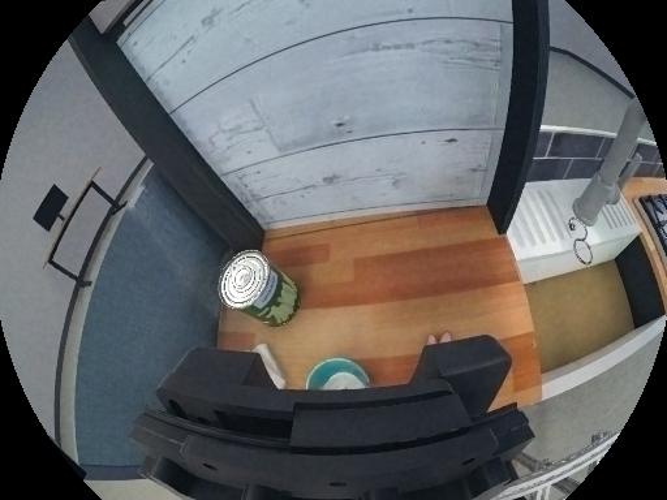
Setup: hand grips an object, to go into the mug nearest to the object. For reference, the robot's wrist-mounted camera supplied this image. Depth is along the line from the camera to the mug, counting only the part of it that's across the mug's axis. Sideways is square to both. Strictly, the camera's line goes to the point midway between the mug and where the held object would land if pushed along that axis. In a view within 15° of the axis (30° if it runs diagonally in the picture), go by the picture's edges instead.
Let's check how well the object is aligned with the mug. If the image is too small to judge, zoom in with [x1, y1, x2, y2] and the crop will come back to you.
[260, 330, 410, 480]
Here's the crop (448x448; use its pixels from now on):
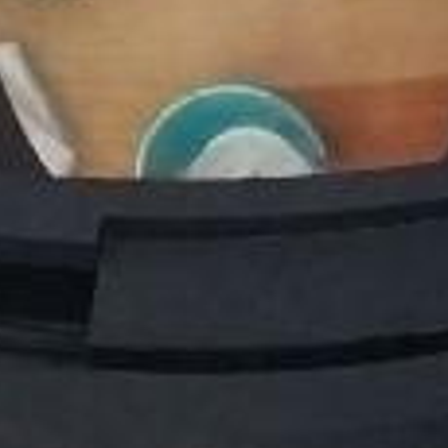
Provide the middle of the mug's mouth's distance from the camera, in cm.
21.6 cm
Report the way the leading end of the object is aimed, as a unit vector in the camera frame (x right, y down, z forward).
[0.04, 0.46, 0.89]
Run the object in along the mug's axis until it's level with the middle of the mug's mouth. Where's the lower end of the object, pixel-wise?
(253, 174)
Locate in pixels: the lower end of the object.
(248, 175)
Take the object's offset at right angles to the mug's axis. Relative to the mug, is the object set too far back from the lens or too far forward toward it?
Too far forward toward the lens, 7.7 mm.
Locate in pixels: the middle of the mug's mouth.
(228, 179)
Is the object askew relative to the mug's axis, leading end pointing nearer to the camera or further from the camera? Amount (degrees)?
Hard to tell from this view: somewhere between 11 degrees nearer and 20 degrees further. A closer look or another angle would help.
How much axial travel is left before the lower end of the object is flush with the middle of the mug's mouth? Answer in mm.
Can't tell exactly at this size: probably 2 to 24 mm. A closer look would help.
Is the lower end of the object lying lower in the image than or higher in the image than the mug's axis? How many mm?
Higher, 0.1 mm
